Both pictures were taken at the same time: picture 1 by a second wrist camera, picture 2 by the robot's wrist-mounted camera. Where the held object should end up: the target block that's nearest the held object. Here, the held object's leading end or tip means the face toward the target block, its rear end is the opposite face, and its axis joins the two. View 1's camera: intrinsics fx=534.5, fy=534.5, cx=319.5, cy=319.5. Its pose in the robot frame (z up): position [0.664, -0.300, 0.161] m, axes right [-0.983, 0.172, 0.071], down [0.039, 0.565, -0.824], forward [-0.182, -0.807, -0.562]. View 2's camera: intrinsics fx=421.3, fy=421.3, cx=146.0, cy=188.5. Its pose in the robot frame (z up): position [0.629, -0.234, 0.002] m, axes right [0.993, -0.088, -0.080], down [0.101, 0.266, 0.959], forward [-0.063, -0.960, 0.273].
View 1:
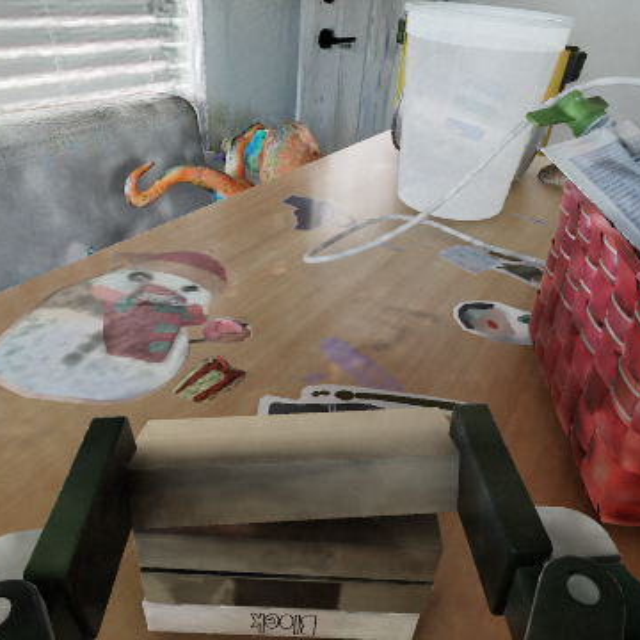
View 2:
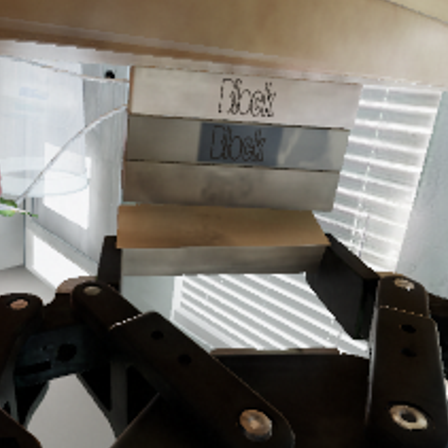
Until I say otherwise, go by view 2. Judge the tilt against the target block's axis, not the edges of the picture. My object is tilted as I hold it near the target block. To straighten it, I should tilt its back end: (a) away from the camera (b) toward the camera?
b
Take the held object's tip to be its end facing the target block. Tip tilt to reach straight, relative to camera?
20.5° away from the camera.
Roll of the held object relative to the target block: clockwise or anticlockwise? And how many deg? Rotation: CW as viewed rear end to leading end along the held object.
anticlockwise, 2.9°
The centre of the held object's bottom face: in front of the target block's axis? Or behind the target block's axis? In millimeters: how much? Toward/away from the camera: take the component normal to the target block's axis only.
in front, 4.5 mm
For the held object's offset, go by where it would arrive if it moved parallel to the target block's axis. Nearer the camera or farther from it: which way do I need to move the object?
Farther from it.
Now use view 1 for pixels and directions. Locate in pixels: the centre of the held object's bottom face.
(297, 490)
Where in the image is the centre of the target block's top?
(292, 498)
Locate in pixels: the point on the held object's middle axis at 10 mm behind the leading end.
(295, 452)
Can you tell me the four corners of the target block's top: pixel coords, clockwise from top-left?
(157, 452), (429, 467), (445, 550), (129, 533)
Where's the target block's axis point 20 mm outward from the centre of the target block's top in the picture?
(295, 444)
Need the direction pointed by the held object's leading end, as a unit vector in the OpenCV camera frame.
[0.03, 0.97, 0.25]
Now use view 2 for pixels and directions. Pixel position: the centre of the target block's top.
(221, 197)
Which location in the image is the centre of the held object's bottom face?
(218, 223)
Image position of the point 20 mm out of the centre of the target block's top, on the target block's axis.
(214, 246)
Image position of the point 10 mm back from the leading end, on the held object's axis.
(215, 243)
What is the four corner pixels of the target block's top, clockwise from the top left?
(119, 183), (302, 192), (334, 212), (122, 203)
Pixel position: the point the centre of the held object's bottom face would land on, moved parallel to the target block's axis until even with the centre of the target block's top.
(221, 200)
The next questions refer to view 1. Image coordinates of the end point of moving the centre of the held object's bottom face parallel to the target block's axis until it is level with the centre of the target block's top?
(295, 513)
